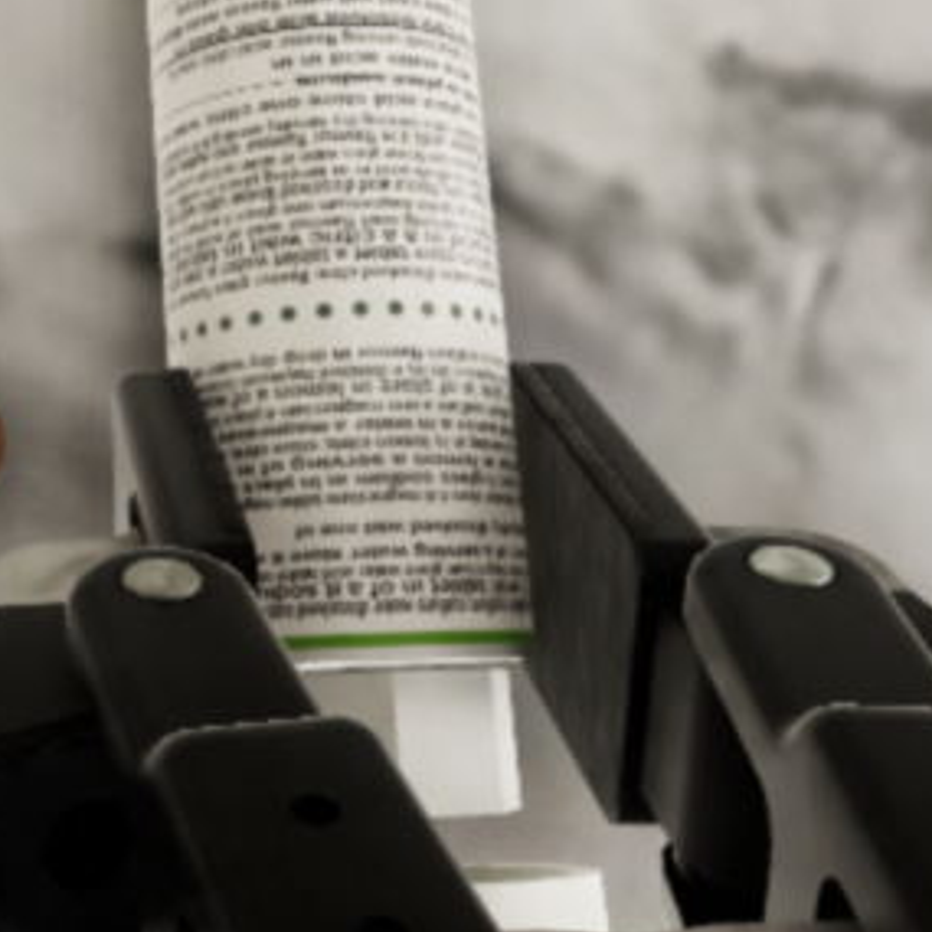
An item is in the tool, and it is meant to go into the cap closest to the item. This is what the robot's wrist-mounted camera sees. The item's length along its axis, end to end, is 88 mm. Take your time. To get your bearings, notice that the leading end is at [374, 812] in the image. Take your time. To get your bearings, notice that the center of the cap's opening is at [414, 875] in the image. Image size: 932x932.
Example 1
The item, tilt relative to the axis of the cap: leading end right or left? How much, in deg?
left, 0.7 deg
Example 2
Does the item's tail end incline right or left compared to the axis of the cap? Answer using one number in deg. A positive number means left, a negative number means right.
-0.7
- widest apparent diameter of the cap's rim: 316 px
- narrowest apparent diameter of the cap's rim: 21 px
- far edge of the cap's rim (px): [412, 865]
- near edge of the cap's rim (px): [417, 886]
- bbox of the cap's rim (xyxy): [259, 865, 574, 887]
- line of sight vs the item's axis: 87.1 deg
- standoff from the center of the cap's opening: 5 mm
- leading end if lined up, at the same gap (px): [408, 811]
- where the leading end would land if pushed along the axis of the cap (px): [380, 876]
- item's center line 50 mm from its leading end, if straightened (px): [317, 218]
